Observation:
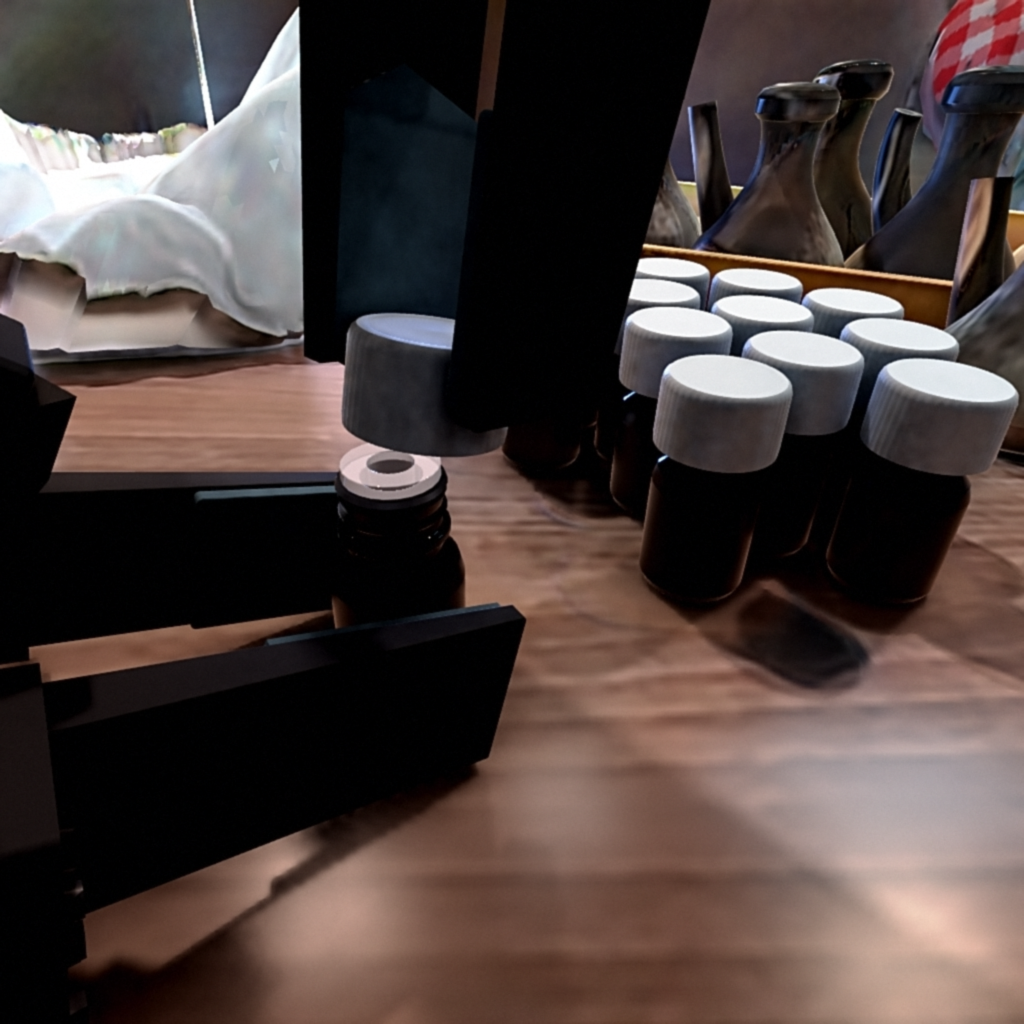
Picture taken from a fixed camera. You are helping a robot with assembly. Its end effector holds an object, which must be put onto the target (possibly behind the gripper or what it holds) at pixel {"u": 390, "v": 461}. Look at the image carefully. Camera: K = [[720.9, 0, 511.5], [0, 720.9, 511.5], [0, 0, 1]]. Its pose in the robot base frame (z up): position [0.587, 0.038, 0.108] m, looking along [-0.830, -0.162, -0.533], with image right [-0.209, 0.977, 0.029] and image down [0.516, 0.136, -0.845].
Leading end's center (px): (425, 427)
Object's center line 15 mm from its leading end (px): (434, 337)
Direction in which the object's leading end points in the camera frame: [-0.15, 0.90, 0.41]
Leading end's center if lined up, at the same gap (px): (388, 431)
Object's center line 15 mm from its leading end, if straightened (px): (421, 339)
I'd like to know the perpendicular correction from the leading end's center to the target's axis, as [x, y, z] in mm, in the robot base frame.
[3.1, -5.3, 0.0]
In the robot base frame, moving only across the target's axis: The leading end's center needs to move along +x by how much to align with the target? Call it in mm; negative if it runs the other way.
3.1
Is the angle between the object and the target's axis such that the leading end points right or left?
Left
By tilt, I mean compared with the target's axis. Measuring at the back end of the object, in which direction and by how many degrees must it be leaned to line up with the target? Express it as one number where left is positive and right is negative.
+8°
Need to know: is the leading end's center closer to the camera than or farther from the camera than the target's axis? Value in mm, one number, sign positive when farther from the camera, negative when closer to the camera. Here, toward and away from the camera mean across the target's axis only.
1.1
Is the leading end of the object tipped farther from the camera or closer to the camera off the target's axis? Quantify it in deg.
Closer, 7 degrees
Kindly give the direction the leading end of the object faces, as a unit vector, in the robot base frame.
[0.16, -0.09, -0.98]
